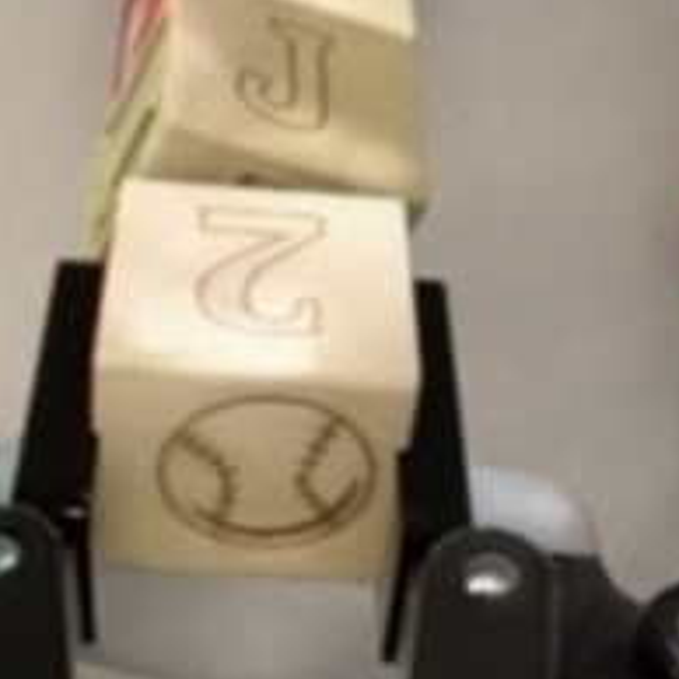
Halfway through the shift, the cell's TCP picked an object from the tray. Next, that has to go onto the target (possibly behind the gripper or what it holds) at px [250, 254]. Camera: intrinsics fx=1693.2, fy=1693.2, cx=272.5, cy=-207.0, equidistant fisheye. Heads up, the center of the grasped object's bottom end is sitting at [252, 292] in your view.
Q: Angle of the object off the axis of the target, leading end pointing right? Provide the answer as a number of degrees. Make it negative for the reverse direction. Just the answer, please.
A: +1
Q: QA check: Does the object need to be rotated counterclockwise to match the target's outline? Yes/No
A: No
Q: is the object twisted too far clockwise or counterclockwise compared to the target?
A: counterclockwise
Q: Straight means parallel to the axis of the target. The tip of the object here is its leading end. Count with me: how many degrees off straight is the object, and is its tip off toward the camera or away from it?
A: 6 degrees, away from the camera.
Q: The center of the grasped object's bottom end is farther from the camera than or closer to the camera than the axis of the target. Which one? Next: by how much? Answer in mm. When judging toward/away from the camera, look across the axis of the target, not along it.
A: 2.2 mm farther
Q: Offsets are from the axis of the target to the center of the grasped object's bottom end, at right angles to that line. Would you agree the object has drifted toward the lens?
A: No
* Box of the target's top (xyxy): [74, 116, 435, 373]
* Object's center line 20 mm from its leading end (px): [248, 413]
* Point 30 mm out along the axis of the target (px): [246, 459]
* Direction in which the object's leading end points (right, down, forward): [0.01, -0.37, 0.93]
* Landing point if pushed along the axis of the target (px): [253, 268]
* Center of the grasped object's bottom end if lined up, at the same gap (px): [249, 278]
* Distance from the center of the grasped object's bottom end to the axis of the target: 2.2 mm
